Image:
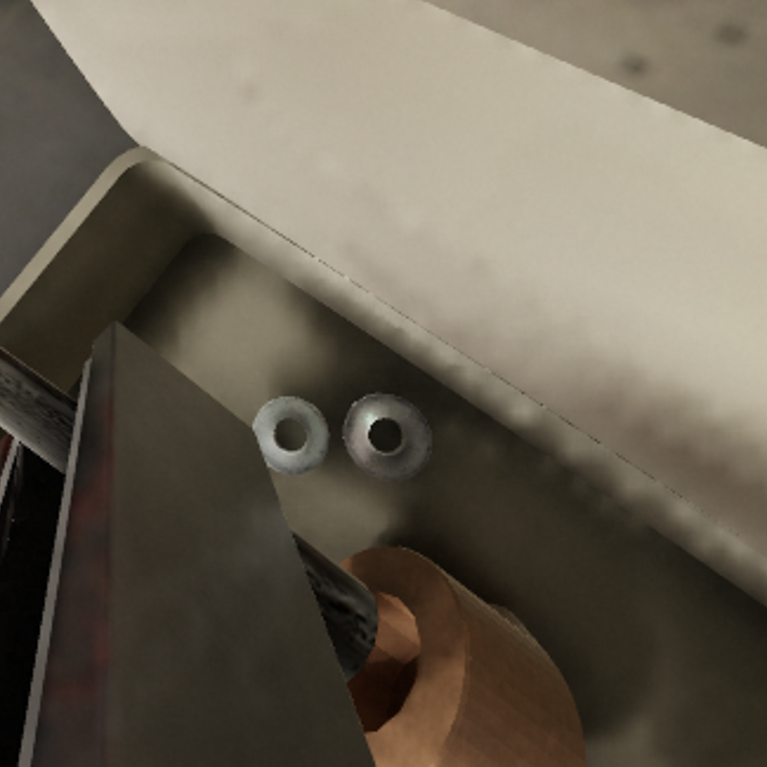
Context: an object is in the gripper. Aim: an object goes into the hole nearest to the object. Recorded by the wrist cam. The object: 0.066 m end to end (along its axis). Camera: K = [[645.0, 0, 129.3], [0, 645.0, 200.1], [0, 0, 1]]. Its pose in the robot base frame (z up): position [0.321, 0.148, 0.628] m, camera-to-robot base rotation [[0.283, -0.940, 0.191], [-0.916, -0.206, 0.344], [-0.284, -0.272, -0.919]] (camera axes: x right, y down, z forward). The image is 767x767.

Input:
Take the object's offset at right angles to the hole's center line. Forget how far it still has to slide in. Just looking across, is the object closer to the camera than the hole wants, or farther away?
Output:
closer
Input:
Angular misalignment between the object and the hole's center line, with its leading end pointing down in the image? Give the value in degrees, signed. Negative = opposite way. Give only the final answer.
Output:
0.2
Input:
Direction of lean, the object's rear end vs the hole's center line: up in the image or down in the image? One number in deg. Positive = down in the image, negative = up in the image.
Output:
-0.2
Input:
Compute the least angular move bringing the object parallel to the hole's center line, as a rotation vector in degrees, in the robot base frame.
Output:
[0, 0, 0]
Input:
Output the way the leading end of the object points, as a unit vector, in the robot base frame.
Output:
[-0.34, -0.80, -0.50]
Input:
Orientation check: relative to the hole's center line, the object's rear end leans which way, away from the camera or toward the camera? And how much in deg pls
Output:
0.4° away
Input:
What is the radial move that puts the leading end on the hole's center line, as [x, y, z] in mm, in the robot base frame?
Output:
[-0.7, 1.9, -2.5]
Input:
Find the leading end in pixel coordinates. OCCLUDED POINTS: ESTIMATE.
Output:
(336, 632)
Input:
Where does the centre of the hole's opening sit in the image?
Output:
(365, 658)
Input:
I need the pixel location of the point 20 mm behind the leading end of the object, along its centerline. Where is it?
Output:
(214, 542)
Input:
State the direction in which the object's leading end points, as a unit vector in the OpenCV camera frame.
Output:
[0.77, 0.62, 0.12]
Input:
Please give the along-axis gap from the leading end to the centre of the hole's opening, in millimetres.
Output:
8.1
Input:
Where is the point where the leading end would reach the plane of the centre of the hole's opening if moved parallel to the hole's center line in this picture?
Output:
(383, 667)
